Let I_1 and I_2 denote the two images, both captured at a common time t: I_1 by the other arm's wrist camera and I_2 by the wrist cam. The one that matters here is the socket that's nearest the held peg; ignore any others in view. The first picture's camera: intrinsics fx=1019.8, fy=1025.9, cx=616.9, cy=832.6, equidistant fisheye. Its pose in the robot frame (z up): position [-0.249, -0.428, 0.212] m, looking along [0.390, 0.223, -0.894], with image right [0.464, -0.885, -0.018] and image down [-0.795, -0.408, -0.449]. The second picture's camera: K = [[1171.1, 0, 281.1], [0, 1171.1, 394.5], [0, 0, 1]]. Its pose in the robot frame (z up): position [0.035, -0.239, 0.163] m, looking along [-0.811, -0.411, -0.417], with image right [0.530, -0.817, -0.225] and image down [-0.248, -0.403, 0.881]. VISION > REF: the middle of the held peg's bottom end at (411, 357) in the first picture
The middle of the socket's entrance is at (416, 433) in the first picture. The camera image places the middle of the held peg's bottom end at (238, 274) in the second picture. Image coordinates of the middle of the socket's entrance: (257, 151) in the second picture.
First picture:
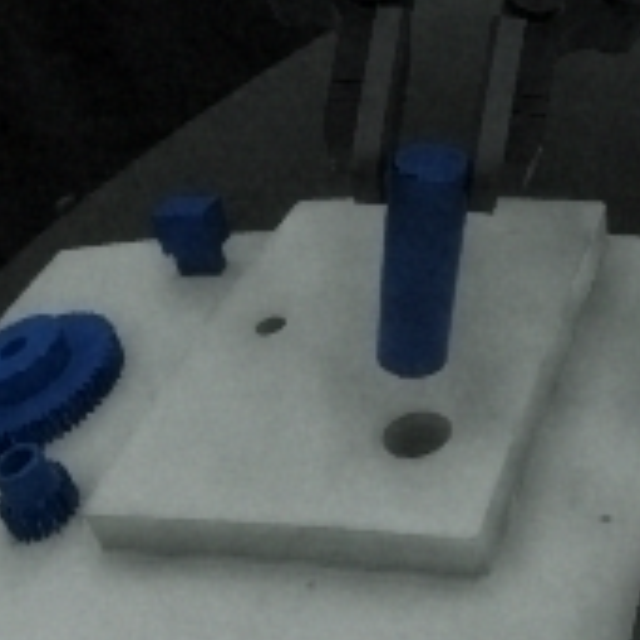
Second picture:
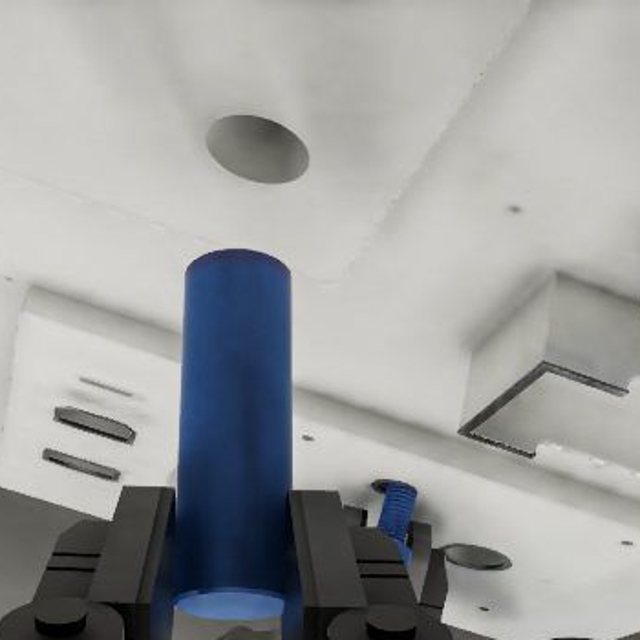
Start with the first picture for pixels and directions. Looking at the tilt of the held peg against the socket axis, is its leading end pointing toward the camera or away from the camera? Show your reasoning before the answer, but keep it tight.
If it were straight, the held peg would be seen about 55° from end-on
It's seen about 52° from end-on
Its back end leans 55 - 52 = 3° toward the camera, so its leading end points away from the camera
Answer: away
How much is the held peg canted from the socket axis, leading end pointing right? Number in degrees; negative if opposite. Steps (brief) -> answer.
Leading end at (411, 357)
50 mm back along its center line: (430, 161)
If it were straight, that would be at (373, 160)
The difference has a component of 56.0 px right
At about 5.27 px/mm, that's 56.0 / 5.27 = 10.6 mm
Its back end leans asin(10.6 / 50) = 12° that way, so its leading end points left
Answer: -12
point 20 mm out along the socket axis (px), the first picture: (402, 368)
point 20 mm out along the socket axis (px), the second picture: (226, 256)
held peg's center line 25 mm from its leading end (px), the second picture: (234, 429)
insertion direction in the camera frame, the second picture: [0.22, -0.88, 0.42]
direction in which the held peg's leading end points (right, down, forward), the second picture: [0.00, -0.92, 0.40]
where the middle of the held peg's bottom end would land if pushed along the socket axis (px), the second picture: (272, 154)
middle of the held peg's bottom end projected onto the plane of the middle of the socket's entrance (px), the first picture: (427, 432)
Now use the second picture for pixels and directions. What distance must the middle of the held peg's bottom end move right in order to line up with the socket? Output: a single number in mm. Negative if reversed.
-2.5
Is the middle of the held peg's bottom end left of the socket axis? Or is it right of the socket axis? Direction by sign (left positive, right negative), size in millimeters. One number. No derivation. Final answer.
-2.5
